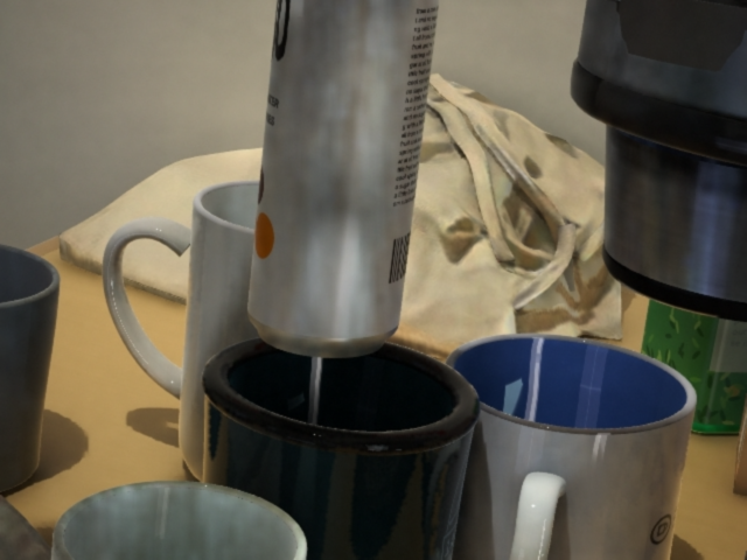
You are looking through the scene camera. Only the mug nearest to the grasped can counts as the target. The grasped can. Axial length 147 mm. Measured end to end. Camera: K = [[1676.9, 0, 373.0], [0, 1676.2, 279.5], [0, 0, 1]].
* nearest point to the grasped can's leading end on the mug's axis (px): (347, 328)
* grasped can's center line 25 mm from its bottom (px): (326, 270)
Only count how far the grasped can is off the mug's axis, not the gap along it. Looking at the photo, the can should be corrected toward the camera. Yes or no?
No
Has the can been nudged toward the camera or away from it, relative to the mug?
Toward it
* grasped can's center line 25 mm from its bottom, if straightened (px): (328, 271)
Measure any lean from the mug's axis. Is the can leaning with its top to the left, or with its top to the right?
Top to the left
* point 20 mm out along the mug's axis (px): (347, 332)
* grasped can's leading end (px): (321, 337)
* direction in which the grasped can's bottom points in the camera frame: [-0.09, 0.95, 0.29]
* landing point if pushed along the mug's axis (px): (315, 392)
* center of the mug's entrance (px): (341, 382)
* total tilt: 2 degrees
